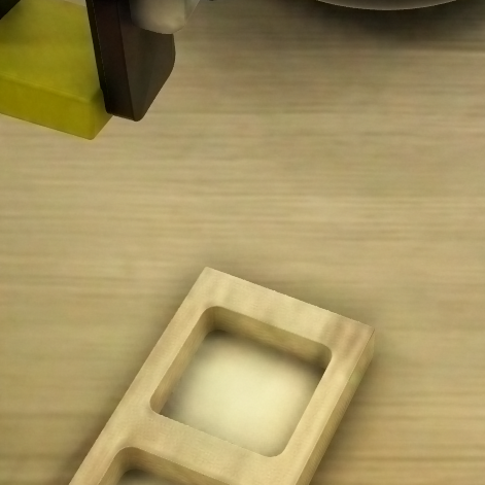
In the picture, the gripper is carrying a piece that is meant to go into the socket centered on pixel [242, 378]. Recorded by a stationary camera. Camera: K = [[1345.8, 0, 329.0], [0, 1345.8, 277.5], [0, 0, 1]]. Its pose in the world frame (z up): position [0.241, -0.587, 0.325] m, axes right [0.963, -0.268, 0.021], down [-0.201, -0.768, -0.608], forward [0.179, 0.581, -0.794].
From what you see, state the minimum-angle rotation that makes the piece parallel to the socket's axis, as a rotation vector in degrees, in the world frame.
[8, -6, 0]
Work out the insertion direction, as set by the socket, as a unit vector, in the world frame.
[0.00, 0.00, -1.00]
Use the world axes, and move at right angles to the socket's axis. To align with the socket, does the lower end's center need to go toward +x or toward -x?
+x
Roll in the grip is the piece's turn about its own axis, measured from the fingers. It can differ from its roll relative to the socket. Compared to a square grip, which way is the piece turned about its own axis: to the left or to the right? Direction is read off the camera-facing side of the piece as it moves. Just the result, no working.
right
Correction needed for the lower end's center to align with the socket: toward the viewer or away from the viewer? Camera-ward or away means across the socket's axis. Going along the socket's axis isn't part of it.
toward
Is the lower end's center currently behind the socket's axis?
yes
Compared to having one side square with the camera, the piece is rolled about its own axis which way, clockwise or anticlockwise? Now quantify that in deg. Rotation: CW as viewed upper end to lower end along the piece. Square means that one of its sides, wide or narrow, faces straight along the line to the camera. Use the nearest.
30 deg clockwise
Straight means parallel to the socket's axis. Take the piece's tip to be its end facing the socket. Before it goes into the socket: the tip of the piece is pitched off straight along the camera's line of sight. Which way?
Toward the lens
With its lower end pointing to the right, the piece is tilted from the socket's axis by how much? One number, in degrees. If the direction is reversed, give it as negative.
-5
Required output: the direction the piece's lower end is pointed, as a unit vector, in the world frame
[-0.11, -0.14, -0.98]
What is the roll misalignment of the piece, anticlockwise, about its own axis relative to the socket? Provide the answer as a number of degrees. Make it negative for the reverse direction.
3
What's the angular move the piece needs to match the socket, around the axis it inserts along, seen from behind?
3 degrees clockwise
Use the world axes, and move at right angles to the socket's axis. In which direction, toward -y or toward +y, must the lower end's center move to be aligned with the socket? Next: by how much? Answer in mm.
20.0 mm -y
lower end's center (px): (61, 84)
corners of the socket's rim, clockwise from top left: (209, 301), (336, 349), (277, 461), (143, 408)
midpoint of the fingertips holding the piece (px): (65, 73)
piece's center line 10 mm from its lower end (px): (58, 45)
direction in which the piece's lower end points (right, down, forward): [-0.09, 0.73, 0.68]
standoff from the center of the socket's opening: 101.0 mm
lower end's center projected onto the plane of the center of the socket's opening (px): (111, 345)
